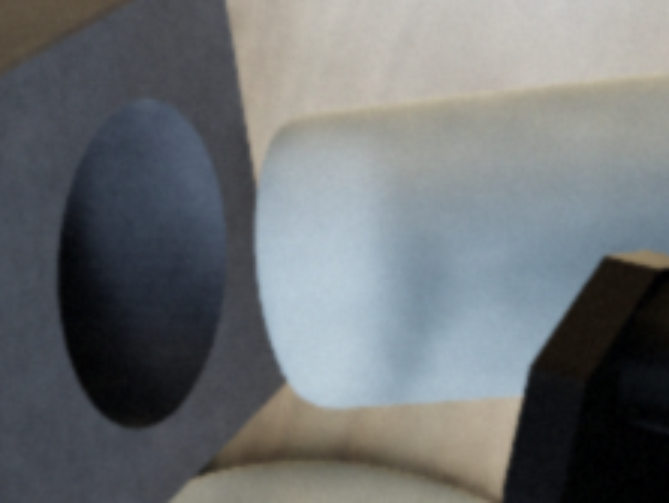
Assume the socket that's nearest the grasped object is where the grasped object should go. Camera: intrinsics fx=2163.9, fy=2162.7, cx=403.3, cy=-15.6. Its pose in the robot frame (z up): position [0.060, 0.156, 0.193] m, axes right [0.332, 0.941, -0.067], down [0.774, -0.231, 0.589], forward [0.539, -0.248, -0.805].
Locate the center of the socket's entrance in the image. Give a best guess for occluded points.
(147, 262)
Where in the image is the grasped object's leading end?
(301, 261)
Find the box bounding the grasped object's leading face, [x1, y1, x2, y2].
[247, 116, 348, 407]
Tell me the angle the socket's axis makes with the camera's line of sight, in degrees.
59
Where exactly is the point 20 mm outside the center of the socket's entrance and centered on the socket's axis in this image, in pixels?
(371, 268)
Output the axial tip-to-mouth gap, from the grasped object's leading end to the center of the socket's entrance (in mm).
9.7
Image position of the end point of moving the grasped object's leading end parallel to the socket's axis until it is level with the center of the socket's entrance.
(199, 258)
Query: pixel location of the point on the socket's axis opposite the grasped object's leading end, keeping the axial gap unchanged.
(253, 265)
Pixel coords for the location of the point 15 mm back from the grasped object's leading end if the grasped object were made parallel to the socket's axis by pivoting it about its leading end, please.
(469, 265)
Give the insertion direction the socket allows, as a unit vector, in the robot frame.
[-0.06, -0.97, -0.25]
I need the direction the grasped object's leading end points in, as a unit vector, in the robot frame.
[-0.07, -0.99, -0.09]
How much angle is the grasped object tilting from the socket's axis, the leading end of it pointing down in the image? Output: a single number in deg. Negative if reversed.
6
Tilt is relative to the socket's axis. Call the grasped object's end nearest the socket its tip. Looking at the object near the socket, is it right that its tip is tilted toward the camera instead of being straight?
Yes
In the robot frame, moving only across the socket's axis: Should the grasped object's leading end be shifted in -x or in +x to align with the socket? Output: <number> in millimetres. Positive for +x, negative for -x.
-5.8
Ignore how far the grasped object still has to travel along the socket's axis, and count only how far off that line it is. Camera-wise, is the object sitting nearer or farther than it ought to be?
farther
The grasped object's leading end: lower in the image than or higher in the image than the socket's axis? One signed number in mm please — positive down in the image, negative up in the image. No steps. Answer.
-0.5
